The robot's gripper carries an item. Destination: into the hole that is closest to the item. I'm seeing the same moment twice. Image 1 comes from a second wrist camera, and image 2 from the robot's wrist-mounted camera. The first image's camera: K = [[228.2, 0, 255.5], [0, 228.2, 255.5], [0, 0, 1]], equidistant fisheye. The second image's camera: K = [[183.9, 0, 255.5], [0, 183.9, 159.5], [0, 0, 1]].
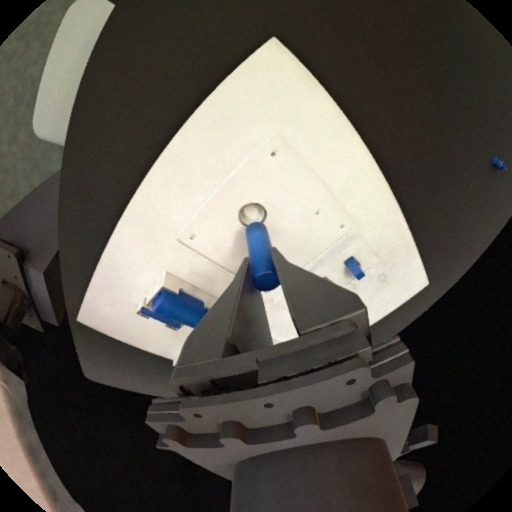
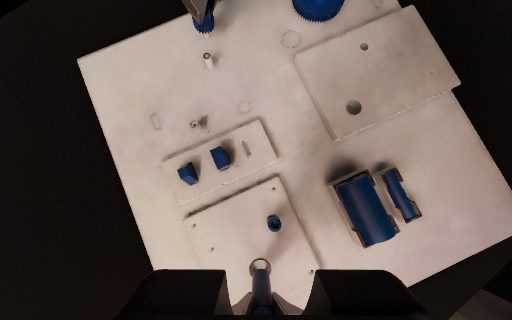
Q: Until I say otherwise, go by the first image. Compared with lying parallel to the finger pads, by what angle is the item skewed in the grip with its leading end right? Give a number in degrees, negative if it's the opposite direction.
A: 0
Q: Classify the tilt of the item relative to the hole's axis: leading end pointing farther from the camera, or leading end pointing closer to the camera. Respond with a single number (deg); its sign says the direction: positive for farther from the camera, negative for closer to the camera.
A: 0
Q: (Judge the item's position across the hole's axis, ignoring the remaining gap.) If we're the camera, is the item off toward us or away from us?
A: away from us
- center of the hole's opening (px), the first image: (252, 215)
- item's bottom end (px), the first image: (256, 231)
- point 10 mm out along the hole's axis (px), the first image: (253, 222)
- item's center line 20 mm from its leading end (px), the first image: (260, 248)
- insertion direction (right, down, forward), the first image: [-0.12, -0.65, 0.75]
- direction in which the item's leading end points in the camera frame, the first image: [-0.12, -0.64, 0.76]
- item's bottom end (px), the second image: (260, 277)
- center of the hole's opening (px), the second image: (260, 269)
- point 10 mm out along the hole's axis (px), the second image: (260, 274)
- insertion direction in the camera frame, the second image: [0.00, 0.11, 0.99]
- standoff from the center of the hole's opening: 18.8 mm
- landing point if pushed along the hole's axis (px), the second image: (260, 267)
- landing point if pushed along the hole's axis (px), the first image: (253, 217)
